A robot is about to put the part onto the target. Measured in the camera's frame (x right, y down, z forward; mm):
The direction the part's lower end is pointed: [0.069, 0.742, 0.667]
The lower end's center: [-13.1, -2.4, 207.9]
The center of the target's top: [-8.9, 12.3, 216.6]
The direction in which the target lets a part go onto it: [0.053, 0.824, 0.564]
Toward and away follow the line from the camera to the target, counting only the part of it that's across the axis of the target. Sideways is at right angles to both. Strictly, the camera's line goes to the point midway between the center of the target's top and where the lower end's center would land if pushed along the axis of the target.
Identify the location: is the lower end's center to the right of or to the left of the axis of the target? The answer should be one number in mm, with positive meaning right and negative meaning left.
-3
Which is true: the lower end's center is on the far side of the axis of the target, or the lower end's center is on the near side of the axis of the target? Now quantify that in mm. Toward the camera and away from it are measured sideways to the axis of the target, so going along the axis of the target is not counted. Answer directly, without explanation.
2 mm to the far side
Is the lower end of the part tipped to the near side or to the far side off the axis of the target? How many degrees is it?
7 degrees to the far side
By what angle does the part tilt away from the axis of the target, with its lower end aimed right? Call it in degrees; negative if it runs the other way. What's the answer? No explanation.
2
